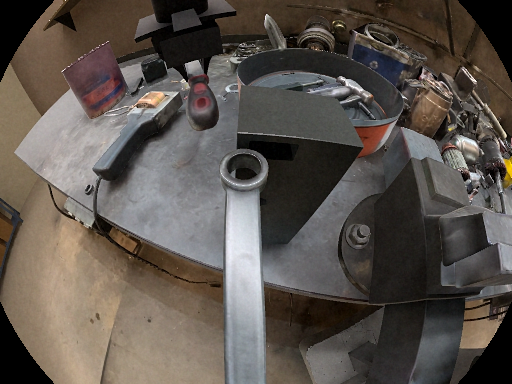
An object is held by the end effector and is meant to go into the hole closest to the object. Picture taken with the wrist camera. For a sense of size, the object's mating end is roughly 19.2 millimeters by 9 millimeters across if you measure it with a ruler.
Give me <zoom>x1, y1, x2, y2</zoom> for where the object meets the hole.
<zoom>110, 50, 360, 300</zoom>
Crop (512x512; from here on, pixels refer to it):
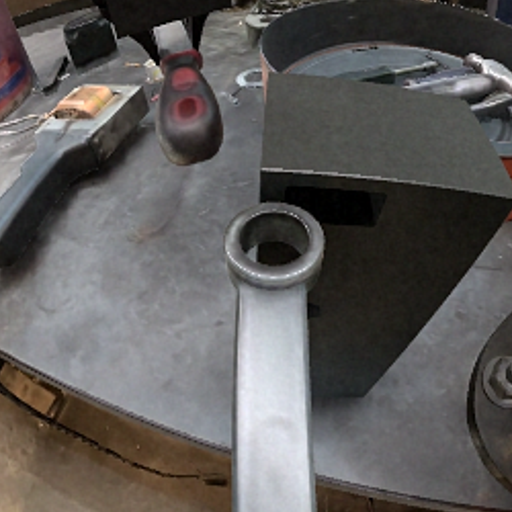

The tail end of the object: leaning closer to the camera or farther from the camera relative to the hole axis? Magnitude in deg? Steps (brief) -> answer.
Leading end at (274, 215)
50 mm back along its center line: (271, 465)
If it were straight, that would be at (273, 465)
The difference has a component of 0.6 px closer to the camera
At about 1.01 px/mm, that's 0.6 / 1.01 = 0.6 mm
Its tail end leans asin(0.6 / 50) = 1° that way, so its leading end points farther from the camera
Answer: 1° closer

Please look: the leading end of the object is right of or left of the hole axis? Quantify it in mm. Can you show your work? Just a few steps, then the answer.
Leading end at (274, 215), hole at (333, 207)
Gap along the axis ≈ 1.1 mm
Pushed straight in, it lands at (274, 211)
Its miss has a component of 59.1 px left
Scale that way ≈ 4.71 px/mm
Offset = 59.1 / 4.71 = 12.5 mm
Answer: 12.5 mm left

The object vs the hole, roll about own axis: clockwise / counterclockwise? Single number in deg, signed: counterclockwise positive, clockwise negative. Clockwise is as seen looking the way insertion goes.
+3
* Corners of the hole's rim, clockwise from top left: (286, 185), (387, 193), (374, 227), (282, 221)
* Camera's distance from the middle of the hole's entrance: 8.4 cm
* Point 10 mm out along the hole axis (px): (337, 244)
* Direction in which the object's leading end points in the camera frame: [-0.02, -0.84, 0.54]
